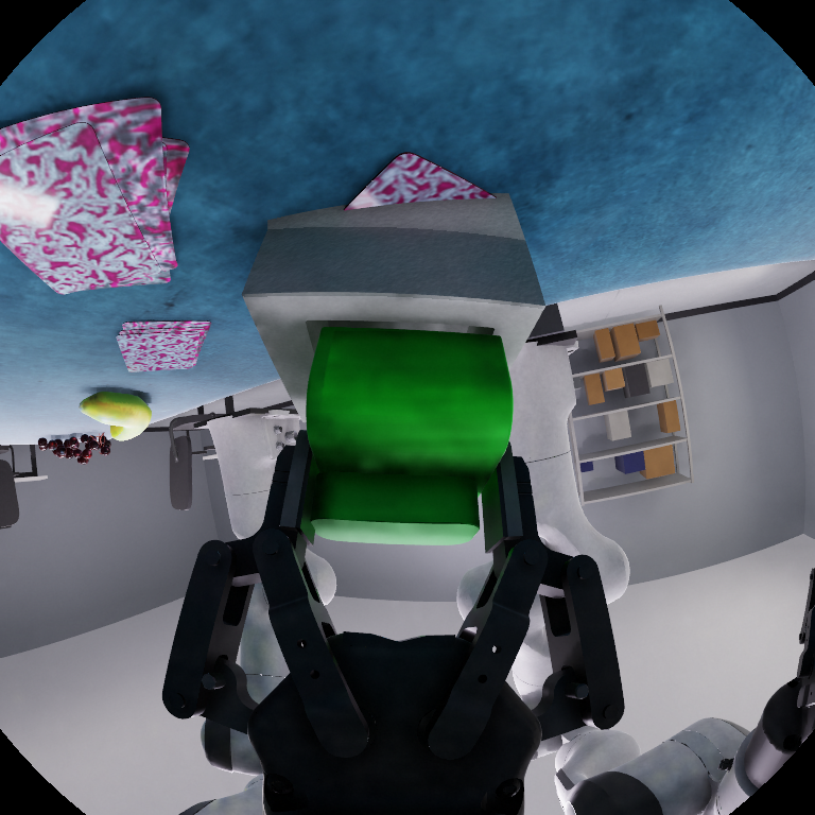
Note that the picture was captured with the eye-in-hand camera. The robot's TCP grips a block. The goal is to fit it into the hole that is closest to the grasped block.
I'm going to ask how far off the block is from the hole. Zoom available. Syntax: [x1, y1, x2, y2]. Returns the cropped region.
[250, 270, 610, 630]
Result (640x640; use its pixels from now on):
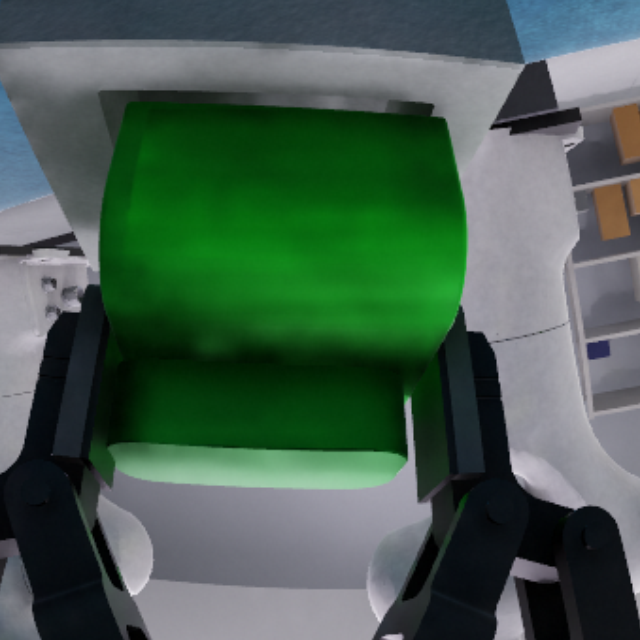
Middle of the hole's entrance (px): [261, 183]
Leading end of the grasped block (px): [279, 211]
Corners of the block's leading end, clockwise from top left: [125, 99], [447, 116], [387, 290], [158, 281]
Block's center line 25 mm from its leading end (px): [277, 308]
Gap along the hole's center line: 7.4 mm
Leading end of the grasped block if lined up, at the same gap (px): [260, 211]
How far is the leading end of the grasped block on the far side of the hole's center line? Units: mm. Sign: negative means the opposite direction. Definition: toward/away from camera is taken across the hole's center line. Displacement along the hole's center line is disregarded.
-0.5
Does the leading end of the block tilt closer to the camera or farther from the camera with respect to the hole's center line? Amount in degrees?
10.9° farther
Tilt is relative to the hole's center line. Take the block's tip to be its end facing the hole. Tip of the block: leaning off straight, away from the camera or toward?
Away
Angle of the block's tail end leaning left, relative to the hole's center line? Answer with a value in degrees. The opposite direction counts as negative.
+0.8
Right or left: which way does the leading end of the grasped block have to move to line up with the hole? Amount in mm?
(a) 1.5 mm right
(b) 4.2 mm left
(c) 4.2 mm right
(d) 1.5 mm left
b
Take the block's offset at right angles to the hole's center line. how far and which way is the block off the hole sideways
4.2 mm right
